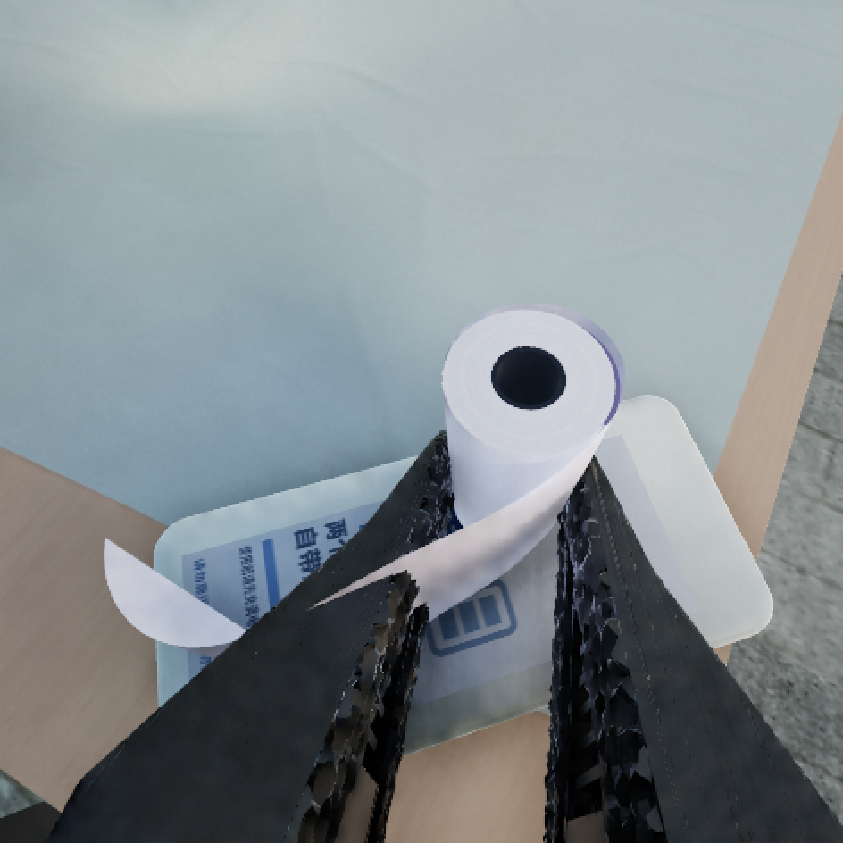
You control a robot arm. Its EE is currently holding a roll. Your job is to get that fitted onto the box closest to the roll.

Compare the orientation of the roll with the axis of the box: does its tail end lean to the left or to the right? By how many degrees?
1.3 deg left
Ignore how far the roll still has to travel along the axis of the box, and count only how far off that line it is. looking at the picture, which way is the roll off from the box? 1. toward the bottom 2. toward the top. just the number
2
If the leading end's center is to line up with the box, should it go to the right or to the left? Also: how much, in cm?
0.72 cm right
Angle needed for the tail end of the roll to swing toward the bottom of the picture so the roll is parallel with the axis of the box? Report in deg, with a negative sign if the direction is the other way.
4.0
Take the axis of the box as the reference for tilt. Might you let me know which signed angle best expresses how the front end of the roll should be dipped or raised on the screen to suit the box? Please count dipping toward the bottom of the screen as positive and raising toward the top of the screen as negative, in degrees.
-4.0°
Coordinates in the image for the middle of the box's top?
(460, 572)
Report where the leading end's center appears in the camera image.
(430, 563)
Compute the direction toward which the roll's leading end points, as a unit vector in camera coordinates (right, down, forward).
[0.01, 0.47, 0.88]
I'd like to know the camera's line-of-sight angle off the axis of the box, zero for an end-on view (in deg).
6.5
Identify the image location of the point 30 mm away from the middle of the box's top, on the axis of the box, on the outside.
(461, 553)
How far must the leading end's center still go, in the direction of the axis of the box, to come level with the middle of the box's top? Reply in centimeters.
Unclear from nearly end-on: probably 0.00 to 1.00 cm. A side view would help.
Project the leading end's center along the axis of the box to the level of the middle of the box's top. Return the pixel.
(431, 565)
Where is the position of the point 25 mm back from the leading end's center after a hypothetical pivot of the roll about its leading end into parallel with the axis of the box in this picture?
(424, 545)
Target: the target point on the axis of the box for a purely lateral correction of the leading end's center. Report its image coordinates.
(460, 570)
